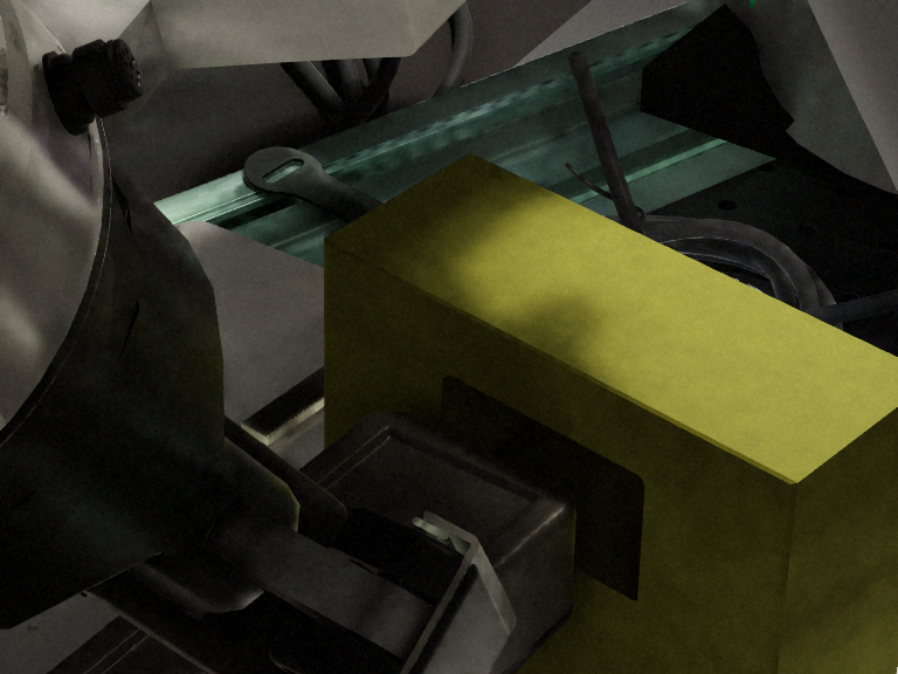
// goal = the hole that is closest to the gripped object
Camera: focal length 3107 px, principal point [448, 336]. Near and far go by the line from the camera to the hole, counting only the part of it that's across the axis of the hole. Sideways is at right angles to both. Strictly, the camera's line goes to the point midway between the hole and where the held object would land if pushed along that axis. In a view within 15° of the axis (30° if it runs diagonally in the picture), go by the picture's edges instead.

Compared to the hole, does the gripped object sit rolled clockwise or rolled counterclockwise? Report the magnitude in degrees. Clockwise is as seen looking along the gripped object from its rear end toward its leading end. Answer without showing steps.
0 degrees

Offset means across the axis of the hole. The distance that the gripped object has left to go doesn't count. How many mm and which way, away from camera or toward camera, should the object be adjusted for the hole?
12.0 mm toward the camera.

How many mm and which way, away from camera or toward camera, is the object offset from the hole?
12.0 mm away from the camera.

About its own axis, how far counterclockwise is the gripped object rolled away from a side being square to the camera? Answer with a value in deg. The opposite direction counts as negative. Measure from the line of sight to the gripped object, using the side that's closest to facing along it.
35

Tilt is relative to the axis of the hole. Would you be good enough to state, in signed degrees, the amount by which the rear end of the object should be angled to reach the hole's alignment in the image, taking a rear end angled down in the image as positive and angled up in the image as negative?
-5°

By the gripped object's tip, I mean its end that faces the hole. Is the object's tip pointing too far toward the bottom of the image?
No

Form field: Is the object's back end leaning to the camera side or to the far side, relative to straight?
The back end leans 2° to the camera side.

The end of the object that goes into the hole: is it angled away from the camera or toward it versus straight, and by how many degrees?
Away from the camera, 2°

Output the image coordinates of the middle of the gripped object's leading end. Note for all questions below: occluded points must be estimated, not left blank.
[482, 499]

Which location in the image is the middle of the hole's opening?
[537, 485]

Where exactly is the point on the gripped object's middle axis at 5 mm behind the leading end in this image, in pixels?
[468, 512]

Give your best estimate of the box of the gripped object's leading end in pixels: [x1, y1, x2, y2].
[392, 400, 578, 599]

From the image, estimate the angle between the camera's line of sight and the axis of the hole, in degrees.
52 degrees

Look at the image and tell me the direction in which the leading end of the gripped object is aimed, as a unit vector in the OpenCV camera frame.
[0.59, -0.48, 0.65]

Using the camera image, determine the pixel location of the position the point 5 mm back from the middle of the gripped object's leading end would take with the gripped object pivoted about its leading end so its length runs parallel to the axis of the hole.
[466, 511]

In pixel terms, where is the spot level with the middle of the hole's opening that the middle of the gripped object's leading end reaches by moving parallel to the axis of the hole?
[495, 490]

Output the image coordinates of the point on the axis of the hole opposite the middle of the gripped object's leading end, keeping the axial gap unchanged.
[524, 493]

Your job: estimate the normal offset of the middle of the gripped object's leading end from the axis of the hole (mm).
12.6 mm

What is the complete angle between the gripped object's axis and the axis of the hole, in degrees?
5 degrees
